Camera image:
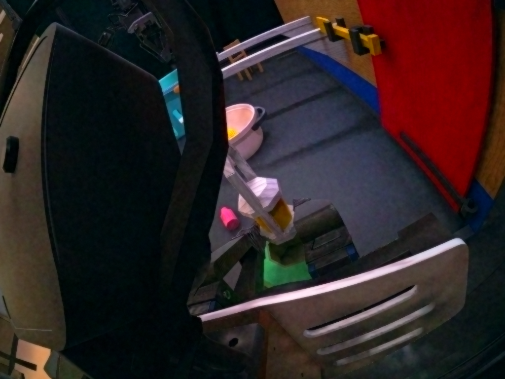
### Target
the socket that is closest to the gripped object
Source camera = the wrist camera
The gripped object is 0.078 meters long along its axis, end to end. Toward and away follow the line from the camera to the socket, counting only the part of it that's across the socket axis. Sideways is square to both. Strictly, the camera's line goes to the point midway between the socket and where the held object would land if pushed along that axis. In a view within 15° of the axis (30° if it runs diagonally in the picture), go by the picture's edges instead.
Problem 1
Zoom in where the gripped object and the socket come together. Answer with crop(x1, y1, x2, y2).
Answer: crop(200, 100, 380, 280)
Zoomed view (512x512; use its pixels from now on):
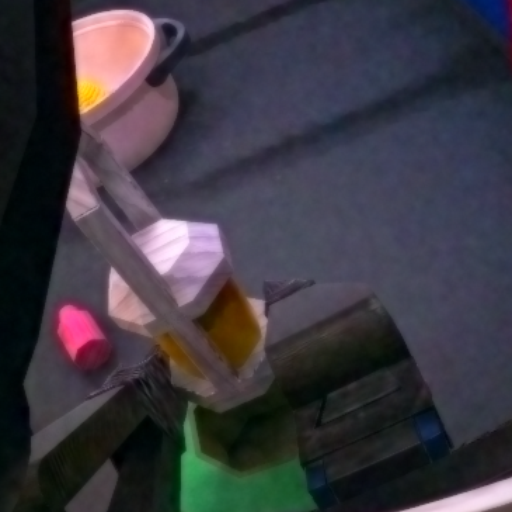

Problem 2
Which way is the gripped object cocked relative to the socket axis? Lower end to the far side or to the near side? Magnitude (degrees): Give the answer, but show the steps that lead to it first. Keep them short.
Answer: Lower end at [234, 360]
50 mm back along its center line: [129, 227]
If it were straight, that would be at [156, 237]
The difference has a component of 26.6 px to the far side
At about 3.02 px/mm, that's 26.6 / 3.02 = 8.8 mm
Its upper end leans asin(8.8 / 50) = 10° that way, so its lower end points to the near side
=> 10° to the near side

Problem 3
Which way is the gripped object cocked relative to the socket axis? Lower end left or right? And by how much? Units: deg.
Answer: 4° right

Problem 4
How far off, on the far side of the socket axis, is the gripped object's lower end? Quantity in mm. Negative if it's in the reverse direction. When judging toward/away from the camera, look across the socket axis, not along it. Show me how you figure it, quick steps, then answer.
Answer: Lower end at [234, 360], socket at [252, 411]
Gap along the axis ≈ 29.9 mm
Pushed straight in, it lands at [267, 412]
Its miss has a component of 8.3 px to the near side
Scale that way ≈ 2.84 px/mm
Offset = 8.3 / 2.84 = 2.9 mm
=> -2.9

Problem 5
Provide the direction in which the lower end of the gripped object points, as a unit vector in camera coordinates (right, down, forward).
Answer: [0.53, 0.67, 0.52]

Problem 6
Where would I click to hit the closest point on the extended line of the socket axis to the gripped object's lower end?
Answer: [218, 361]
